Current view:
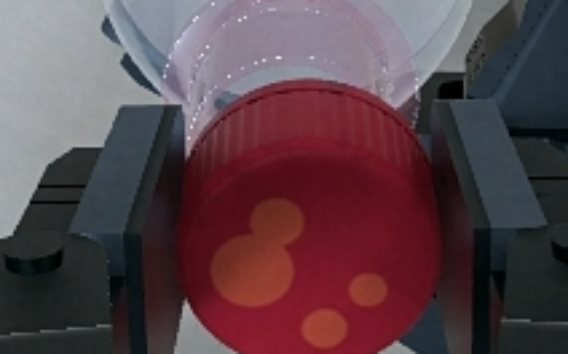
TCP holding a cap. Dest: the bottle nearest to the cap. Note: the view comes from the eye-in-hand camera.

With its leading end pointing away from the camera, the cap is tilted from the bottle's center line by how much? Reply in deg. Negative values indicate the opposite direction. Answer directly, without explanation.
0
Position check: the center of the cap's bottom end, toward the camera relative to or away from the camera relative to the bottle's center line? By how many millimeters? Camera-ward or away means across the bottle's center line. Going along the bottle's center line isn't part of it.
away, 4 mm
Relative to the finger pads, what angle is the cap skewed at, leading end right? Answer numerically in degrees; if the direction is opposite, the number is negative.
-1
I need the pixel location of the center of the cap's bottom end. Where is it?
x=307, y=191
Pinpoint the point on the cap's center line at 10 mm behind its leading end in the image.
x=309, y=236
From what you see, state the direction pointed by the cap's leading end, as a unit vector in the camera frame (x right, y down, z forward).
[0.00, -0.34, 0.94]
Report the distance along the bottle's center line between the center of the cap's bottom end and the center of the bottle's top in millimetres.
2 mm
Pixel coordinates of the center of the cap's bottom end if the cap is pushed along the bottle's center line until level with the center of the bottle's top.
x=307, y=184
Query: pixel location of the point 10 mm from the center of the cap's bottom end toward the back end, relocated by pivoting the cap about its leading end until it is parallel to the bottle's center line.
x=310, y=235
